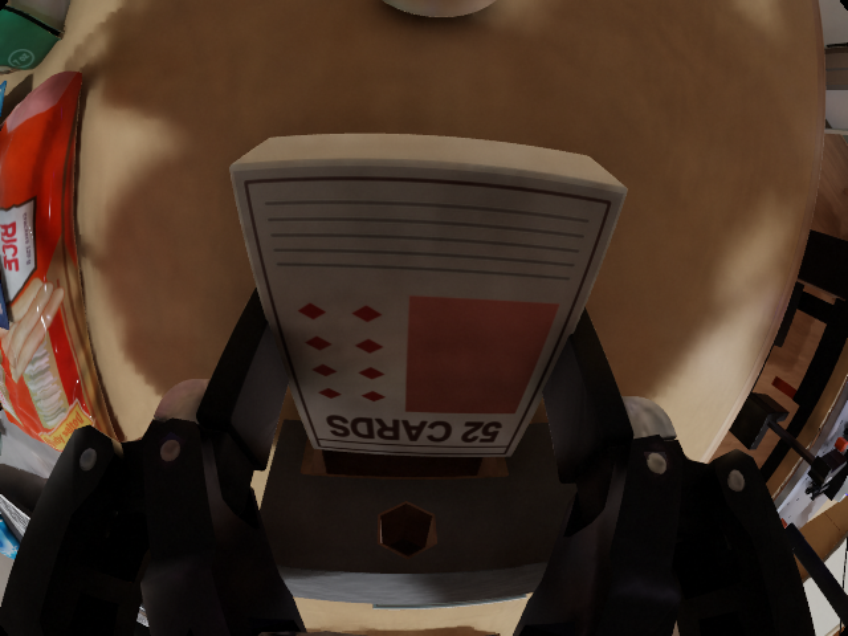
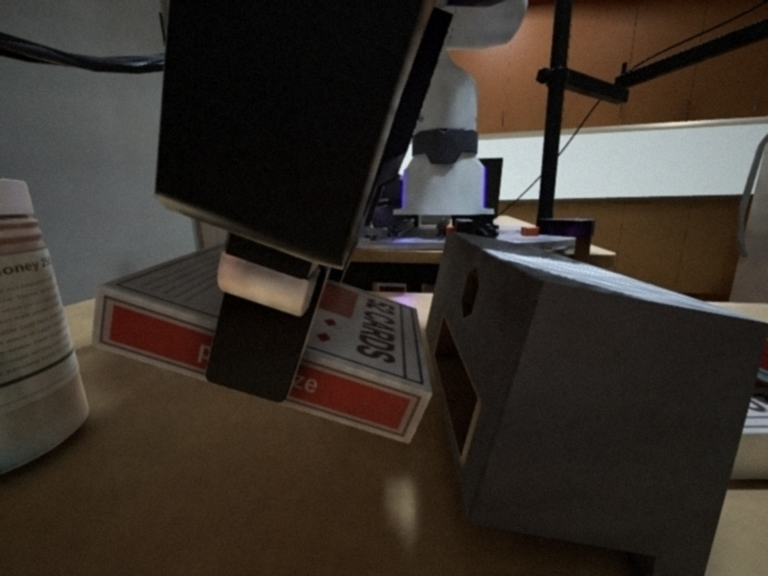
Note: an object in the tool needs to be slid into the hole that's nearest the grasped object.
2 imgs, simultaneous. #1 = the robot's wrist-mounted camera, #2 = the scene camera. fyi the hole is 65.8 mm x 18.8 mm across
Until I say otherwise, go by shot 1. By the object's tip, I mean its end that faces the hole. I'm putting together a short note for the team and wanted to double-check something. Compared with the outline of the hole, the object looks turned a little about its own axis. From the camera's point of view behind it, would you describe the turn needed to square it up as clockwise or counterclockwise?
Counterclockwise
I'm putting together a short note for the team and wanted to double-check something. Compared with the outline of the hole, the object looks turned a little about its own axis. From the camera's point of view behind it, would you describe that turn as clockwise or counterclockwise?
Clockwise
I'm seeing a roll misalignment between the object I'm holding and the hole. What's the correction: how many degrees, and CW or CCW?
3° CCW
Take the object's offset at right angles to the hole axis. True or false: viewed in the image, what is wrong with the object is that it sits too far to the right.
True
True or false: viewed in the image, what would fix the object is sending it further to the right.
False
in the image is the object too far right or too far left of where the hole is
too far right
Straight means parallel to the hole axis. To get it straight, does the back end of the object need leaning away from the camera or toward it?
Away from the camera
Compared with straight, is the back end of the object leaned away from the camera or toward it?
Toward the camera
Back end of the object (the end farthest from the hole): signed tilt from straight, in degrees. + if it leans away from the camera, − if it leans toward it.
-9°
